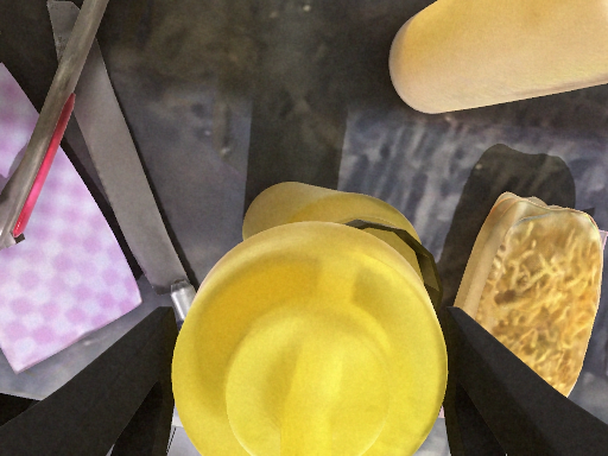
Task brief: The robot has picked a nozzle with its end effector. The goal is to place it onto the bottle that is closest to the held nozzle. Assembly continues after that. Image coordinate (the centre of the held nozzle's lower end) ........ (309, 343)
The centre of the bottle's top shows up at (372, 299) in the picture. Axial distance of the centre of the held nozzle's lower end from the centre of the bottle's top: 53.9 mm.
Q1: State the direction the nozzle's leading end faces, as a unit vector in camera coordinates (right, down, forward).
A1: [0.03, -0.29, 0.96]

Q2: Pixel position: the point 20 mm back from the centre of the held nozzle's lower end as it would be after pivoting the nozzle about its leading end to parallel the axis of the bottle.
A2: (329, 380)

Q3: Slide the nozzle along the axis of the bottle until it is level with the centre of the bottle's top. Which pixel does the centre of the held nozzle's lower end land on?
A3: (279, 286)

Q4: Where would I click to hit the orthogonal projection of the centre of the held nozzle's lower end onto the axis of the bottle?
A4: (441, 358)

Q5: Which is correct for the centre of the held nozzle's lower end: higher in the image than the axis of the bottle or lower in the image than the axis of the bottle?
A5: Higher

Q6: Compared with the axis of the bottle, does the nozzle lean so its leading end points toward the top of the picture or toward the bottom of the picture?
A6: Up

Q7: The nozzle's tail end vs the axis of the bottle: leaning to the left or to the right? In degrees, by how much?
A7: 11.1° left

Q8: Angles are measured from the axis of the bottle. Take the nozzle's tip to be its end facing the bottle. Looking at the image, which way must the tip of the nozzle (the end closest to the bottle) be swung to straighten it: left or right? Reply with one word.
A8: left

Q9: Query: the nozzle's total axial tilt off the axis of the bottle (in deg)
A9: 14.8
